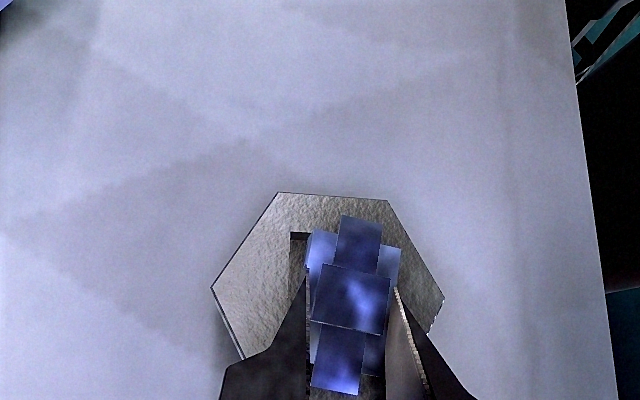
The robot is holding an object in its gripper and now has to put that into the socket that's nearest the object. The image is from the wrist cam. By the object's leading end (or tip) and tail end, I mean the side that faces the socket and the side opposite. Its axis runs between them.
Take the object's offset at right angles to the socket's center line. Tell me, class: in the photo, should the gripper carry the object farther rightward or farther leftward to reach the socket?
It should carry it farther leftward.
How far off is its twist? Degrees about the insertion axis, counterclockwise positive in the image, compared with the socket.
-9.4
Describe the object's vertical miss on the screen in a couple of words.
Too far down
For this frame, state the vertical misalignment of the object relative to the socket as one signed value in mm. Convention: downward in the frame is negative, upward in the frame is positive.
-2.7 mm
